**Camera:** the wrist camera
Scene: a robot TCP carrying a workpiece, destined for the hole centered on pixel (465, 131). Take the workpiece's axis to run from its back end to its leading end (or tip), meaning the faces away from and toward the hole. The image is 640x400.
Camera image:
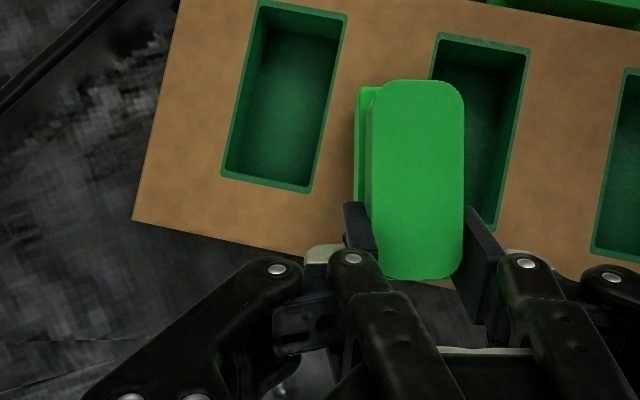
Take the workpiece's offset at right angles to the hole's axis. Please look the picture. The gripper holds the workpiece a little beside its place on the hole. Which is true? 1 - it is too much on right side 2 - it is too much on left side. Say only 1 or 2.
2

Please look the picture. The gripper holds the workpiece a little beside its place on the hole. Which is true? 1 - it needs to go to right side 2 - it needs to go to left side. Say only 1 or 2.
1

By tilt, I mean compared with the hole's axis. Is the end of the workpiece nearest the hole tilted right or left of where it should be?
left

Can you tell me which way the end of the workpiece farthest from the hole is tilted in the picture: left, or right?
Right

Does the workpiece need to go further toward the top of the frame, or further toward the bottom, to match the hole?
Further toward the top

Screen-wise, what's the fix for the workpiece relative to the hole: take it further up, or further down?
Take it further up on the screen.

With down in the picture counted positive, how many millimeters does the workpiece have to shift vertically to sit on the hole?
-20 mm

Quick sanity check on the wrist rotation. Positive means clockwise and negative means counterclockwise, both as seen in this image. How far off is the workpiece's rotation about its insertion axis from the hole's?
-11°

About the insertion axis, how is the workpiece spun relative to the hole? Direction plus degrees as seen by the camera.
CCW 11°

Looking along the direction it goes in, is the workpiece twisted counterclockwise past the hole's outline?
Yes.
